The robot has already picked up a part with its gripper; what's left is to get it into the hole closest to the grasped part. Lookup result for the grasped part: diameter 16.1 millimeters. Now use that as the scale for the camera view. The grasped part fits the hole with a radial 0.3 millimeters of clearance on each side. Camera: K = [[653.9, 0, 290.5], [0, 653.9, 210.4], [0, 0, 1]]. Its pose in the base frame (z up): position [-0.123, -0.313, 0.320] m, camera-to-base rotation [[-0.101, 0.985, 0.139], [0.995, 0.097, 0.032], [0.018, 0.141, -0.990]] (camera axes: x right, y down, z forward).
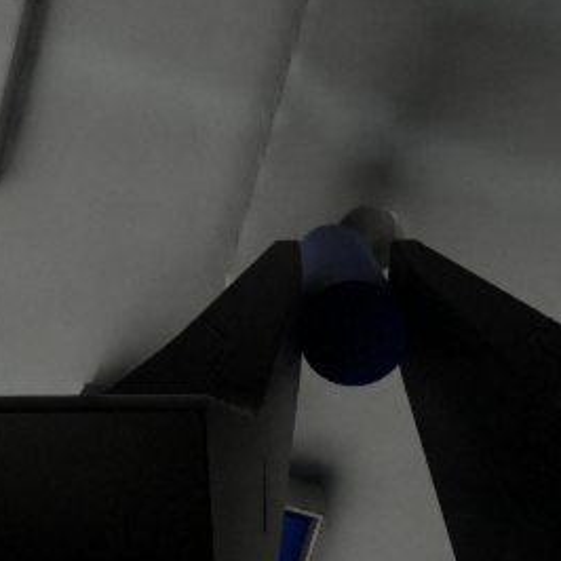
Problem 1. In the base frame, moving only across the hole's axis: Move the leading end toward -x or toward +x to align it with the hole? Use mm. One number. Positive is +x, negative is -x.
-2.6
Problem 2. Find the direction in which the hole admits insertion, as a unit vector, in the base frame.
[0.00, 0.00, -1.00]
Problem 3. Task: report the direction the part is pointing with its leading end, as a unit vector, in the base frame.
[-0.01, 0.01, -1.00]
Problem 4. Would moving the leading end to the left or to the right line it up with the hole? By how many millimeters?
10.8 mm right
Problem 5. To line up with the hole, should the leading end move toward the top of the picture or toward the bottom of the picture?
Up
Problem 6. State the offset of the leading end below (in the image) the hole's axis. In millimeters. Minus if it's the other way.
+1.5
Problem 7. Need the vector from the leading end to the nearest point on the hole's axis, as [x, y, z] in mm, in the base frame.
[-2.6, 10.6, 0.0]
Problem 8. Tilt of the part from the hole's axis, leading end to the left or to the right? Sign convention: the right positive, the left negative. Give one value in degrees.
+1
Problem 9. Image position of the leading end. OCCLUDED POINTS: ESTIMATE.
x=332, y=259
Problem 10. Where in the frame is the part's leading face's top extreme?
x=332, y=223
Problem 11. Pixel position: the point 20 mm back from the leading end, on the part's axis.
x=339, y=283
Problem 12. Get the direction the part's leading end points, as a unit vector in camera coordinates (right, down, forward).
[0.00, -0.15, 0.99]
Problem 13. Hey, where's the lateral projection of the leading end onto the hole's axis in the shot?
x=381, y=252
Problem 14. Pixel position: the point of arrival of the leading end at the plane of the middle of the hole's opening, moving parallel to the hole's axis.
x=326, y=244
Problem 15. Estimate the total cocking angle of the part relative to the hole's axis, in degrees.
1
